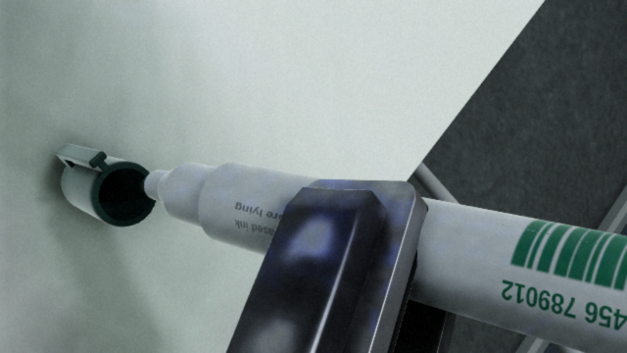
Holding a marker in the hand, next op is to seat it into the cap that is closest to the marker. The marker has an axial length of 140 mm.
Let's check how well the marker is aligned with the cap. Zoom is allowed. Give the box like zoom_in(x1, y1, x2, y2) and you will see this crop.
zoom_in(80, 60, 270, 250)
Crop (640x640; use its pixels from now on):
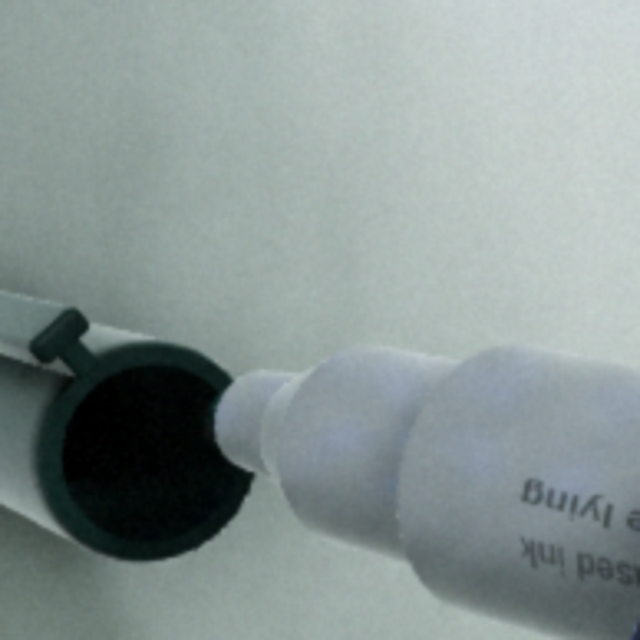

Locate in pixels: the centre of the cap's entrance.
(152, 453)

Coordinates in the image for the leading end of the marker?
(221, 410)

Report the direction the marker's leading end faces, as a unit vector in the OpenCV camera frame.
[-0.76, -0.14, 0.63]

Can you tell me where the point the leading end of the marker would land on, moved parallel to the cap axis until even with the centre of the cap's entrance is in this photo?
(162, 394)

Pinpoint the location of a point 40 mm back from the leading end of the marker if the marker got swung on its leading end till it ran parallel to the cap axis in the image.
(461, 478)

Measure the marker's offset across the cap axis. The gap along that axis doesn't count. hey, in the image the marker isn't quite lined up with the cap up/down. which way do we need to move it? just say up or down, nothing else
down

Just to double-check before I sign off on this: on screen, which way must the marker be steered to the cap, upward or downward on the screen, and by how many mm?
Downward, 4.6 mm

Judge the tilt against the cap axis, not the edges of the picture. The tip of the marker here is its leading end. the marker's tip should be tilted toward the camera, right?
no

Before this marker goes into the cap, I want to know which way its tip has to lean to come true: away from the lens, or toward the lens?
Away from the lens

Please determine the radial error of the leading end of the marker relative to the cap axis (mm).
4.6 mm
